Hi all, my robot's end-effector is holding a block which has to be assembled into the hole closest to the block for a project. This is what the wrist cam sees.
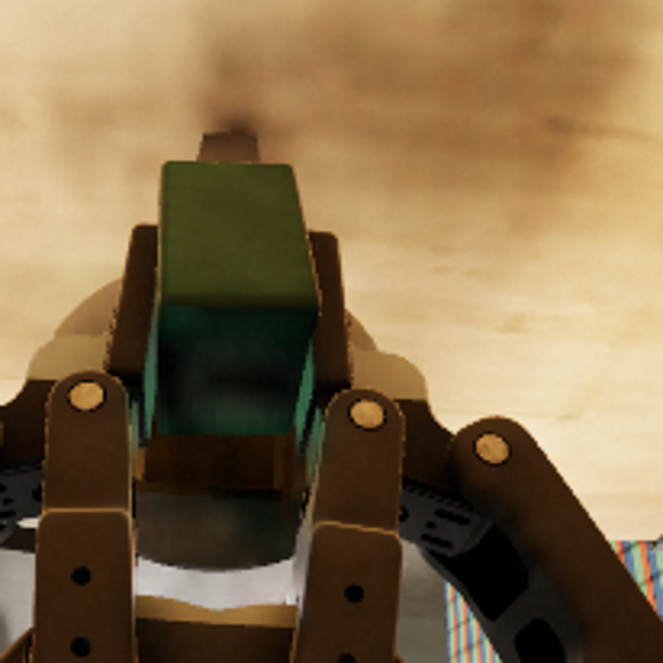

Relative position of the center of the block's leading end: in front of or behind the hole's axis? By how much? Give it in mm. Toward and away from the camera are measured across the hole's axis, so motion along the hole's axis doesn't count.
behind, 6.1 mm

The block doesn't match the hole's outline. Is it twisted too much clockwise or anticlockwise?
anticlockwise

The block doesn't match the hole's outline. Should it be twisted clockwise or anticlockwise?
clockwise

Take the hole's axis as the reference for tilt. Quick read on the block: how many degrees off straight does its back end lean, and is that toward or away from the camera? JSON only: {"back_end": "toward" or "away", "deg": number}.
{"back_end": "away", "deg": 5}

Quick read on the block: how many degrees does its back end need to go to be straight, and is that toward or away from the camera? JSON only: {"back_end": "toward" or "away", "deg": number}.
{"back_end": "toward", "deg": 5}

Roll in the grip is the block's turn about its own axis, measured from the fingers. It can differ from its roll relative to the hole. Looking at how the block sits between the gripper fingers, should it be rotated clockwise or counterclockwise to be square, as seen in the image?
Clockwise

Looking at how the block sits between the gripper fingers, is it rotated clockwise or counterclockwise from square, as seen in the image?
Counterclockwise

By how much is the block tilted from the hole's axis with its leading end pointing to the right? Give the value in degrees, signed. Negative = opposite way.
-1

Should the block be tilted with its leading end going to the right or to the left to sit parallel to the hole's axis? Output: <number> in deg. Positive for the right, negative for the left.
1
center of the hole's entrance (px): x=214, y=393
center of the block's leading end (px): x=220, y=360
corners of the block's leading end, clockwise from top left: x=158, y=291, x=274, y=293, x=292, y=439, x=156, y=438
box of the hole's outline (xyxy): [131, 308, 285, 491]
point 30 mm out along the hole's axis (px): x=220, y=299
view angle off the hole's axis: 32°
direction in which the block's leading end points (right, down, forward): [-0.04, 0.69, 0.72]
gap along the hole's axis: 3.2 mm
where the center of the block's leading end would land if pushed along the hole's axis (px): x=220, y=368
